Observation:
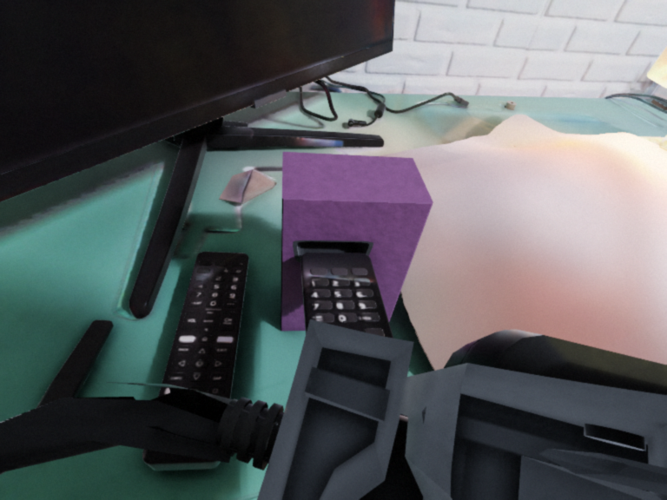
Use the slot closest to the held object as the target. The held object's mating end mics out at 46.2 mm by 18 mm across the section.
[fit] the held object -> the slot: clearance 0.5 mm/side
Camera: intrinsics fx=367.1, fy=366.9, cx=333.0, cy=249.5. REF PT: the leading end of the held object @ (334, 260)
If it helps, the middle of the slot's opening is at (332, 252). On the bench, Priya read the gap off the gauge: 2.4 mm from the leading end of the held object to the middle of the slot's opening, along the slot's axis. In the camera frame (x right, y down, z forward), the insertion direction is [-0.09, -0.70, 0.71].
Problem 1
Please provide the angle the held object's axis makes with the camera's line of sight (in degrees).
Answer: 43 degrees
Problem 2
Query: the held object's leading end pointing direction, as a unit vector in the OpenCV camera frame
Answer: [-0.12, -0.65, 0.75]
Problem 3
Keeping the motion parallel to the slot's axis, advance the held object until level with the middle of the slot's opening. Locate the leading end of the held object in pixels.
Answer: (333, 258)
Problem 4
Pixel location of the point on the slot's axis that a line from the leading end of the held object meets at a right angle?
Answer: (332, 254)
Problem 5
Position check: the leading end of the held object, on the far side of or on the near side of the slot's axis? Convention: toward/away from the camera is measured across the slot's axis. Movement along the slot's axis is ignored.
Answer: far side
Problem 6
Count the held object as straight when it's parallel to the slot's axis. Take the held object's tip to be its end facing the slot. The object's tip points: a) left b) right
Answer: a
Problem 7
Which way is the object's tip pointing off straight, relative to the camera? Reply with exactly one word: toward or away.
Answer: away
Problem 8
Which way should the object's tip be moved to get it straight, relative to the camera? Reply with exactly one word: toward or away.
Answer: toward
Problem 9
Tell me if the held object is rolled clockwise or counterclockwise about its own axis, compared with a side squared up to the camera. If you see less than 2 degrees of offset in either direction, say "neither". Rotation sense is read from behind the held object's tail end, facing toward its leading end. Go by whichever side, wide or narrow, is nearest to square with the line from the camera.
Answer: clockwise
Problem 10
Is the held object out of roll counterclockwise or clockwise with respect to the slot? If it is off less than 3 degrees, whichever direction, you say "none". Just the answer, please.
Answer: none
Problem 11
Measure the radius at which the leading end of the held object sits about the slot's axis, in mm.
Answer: 6.0 mm
